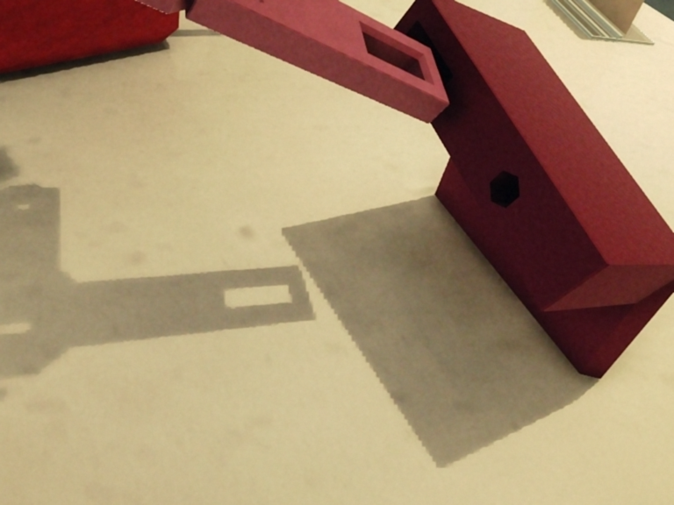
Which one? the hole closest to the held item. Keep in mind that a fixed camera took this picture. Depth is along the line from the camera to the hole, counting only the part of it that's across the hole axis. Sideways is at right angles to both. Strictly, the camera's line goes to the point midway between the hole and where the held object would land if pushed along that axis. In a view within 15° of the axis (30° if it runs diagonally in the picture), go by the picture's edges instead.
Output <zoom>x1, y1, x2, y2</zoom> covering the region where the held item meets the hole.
<zoom>250, 0, 640, 390</zoom>
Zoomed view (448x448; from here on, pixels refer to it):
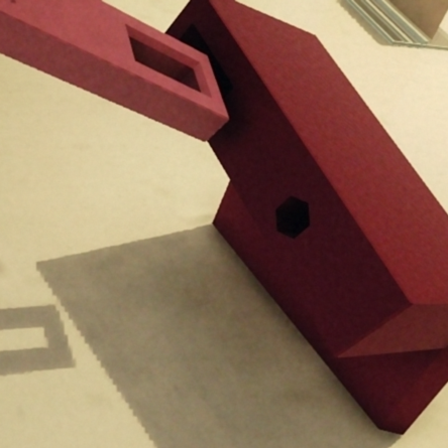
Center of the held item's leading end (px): (206,98)
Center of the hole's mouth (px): (200,68)
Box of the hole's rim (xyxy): [168, 22, 234, 116]
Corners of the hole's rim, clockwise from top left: (192,22), (234,87), (207,116), (168,51)
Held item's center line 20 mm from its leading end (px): (134,64)
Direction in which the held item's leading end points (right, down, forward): [0.80, 0.20, 0.56]
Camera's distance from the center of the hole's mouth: 17.7 cm
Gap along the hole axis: 4 mm
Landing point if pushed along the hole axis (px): (217,101)
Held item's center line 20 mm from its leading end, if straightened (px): (141,80)

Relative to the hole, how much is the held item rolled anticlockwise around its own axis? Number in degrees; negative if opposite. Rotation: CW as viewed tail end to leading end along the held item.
-3.9

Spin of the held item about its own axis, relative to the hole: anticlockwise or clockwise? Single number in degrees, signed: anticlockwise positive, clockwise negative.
-3.9

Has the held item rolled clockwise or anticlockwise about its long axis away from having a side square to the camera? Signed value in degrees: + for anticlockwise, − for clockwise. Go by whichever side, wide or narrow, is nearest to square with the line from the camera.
-30.5

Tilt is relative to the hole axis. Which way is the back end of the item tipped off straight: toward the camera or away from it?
The back end is tipped away from the camera.

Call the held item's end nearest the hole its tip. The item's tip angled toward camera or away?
toward

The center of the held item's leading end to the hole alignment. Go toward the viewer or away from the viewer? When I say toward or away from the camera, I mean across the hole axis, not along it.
Away

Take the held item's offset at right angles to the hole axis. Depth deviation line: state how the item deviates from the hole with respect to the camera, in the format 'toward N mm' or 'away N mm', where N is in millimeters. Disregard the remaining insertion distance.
toward 8 mm

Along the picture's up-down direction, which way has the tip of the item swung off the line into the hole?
Downward
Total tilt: 13.0 degrees
